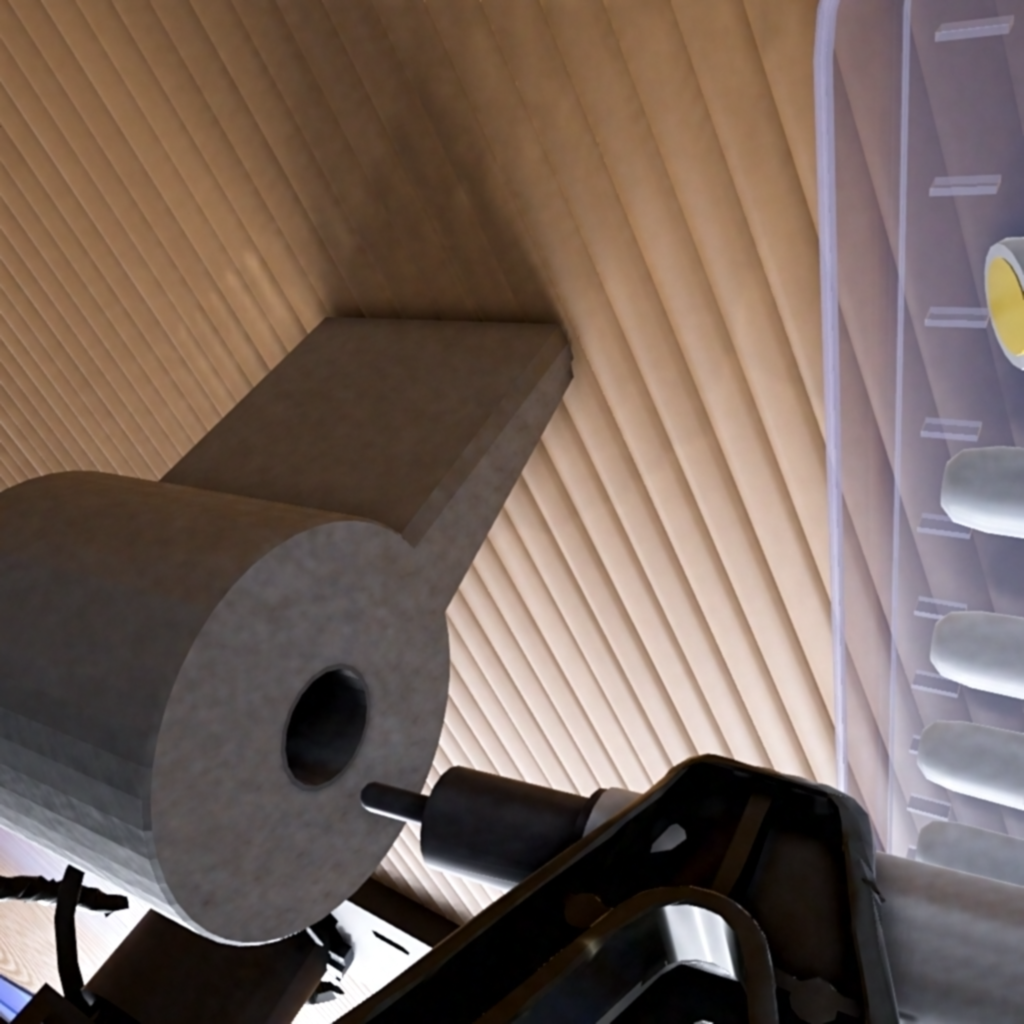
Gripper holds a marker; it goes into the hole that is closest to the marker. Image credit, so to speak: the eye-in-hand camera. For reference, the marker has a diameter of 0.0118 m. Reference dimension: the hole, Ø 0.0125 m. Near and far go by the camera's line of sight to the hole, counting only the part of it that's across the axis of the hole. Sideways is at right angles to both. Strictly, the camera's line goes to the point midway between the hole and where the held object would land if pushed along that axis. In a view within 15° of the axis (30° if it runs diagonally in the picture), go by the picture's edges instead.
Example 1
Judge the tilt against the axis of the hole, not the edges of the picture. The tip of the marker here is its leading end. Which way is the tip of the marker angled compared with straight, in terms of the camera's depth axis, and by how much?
Toward the camera, 2.7°

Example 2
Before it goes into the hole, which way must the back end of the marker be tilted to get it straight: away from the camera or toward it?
The back end must be tilted 2.7° toward the camera.

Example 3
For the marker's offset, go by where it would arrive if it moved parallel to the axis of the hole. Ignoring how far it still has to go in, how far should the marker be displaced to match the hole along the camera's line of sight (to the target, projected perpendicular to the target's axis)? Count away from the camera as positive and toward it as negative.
+4.1 mm

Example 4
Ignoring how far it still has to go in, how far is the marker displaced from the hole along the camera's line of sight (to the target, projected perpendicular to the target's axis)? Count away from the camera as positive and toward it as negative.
-4.1 mm

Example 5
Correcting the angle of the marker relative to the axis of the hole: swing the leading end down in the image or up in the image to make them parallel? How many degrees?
up, 3.9 deg

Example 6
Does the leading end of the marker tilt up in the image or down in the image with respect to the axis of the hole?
down

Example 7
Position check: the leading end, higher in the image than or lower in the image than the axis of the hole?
lower

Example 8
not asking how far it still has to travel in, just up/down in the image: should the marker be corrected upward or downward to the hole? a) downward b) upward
b
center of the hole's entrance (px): (328, 727)
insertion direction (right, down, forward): [-0.85, -0.13, 0.52]
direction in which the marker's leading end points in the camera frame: [-0.89, -0.09, 0.46]
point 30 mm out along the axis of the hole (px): (578, 810)
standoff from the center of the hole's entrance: 10.1 mm
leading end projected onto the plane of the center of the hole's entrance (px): (286, 764)
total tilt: 4.8 deg
